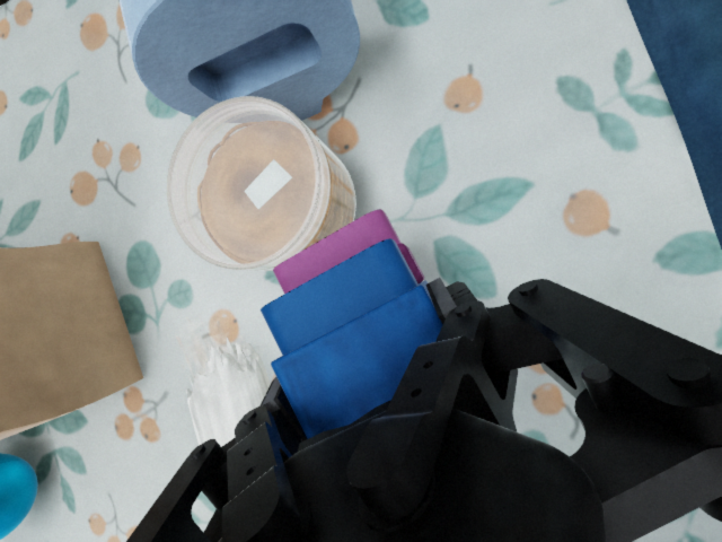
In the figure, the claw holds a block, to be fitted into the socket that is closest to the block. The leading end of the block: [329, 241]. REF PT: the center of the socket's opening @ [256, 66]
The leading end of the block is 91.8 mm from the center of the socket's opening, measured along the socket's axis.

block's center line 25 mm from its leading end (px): [353, 287]
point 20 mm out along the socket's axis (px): [266, 105]
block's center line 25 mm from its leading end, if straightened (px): [342, 292]
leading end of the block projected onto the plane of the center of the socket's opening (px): [282, 63]
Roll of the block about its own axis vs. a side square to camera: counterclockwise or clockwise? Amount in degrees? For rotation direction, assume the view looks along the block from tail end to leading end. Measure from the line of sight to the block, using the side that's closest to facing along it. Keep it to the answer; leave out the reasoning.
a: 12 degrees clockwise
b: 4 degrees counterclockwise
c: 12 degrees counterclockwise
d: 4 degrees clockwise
c
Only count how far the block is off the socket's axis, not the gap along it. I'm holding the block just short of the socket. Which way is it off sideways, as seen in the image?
Right.
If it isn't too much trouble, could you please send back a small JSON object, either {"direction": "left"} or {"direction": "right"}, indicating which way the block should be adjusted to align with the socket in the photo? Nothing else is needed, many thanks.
{"direction": "left"}
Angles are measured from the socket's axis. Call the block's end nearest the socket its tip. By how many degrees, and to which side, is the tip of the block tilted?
12° to the left
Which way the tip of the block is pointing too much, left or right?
It points too much to the left.
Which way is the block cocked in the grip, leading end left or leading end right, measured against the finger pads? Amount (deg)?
0 degrees
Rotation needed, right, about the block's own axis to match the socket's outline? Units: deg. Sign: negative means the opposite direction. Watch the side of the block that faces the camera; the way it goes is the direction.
-3
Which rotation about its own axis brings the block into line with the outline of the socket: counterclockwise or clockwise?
counterclockwise
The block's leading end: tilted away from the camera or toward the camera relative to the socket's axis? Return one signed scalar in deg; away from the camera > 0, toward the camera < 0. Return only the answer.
2
